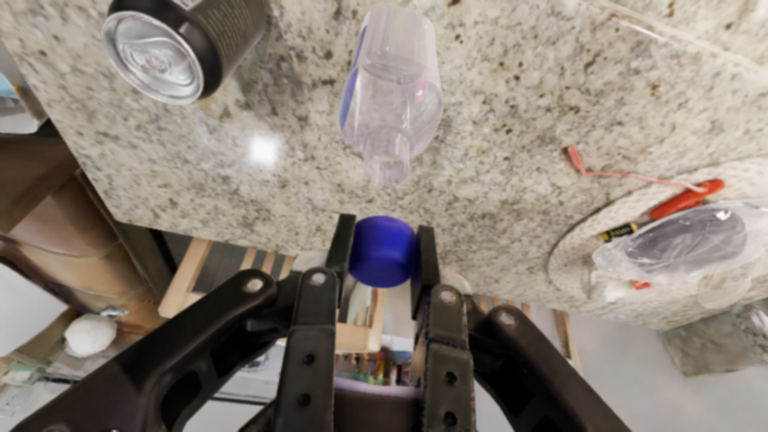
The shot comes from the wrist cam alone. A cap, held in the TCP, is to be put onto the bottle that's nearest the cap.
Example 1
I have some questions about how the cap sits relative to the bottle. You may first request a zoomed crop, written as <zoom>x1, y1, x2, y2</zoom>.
<zoom>270, 120, 460, 310</zoom>
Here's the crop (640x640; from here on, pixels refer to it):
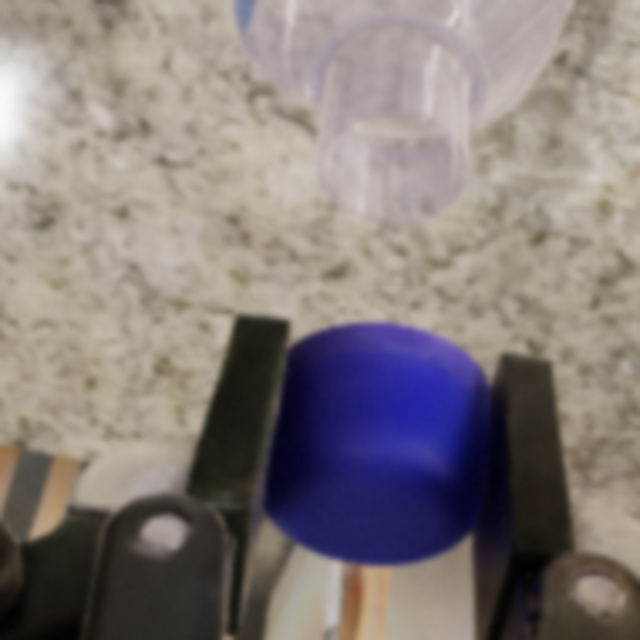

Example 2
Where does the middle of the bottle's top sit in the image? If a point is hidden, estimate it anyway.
[390, 169]

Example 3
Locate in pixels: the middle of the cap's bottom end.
[381, 393]

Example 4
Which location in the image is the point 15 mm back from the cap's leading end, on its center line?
[372, 485]

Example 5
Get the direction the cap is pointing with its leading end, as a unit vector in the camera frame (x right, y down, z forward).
[0.08, -0.75, 0.65]

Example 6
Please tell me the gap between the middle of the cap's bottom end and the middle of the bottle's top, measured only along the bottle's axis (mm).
43.2

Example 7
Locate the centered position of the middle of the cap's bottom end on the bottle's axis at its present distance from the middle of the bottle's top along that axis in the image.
[373, 379]

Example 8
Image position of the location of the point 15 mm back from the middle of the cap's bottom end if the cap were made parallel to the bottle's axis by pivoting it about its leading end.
[374, 486]

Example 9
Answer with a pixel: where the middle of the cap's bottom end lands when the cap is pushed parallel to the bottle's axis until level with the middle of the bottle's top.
[396, 184]

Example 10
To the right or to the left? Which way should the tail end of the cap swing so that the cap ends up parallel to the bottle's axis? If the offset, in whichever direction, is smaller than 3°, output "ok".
ok

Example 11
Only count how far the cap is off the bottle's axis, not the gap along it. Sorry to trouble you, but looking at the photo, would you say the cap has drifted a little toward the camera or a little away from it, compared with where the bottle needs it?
away
